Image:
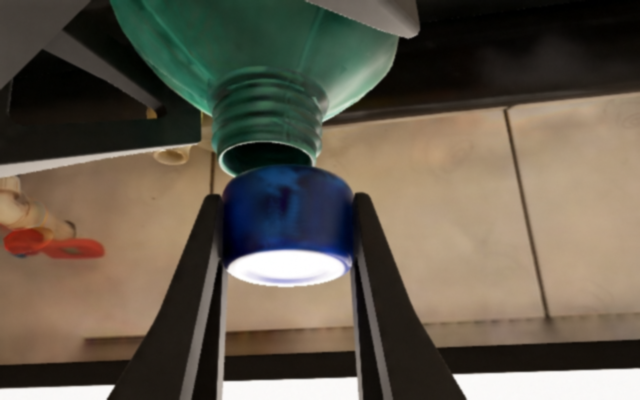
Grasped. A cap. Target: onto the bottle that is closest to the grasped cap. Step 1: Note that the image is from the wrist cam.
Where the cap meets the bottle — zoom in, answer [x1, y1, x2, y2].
[180, 50, 440, 310]
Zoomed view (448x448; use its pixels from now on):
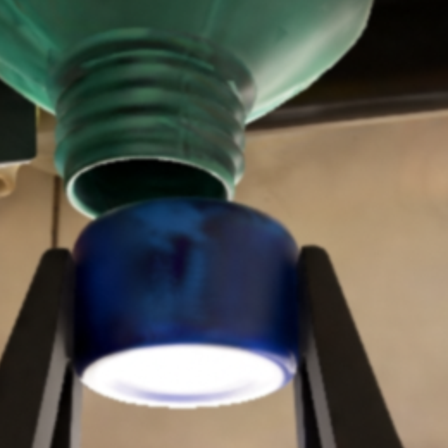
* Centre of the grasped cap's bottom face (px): [187, 253]
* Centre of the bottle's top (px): [150, 196]
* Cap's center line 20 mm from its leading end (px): [186, 377]
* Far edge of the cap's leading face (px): [184, 297]
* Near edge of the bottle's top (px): [148, 154]
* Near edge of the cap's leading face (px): [190, 195]
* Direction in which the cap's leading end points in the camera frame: [-0.03, -0.90, 0.44]
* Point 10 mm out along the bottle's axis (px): [148, 254]
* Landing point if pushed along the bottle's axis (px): [187, 195]
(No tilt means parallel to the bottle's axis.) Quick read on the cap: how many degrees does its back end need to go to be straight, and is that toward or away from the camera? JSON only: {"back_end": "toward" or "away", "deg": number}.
{"back_end": "away", "deg": 5}
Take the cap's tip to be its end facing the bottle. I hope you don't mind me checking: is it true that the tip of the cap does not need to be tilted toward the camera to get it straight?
No
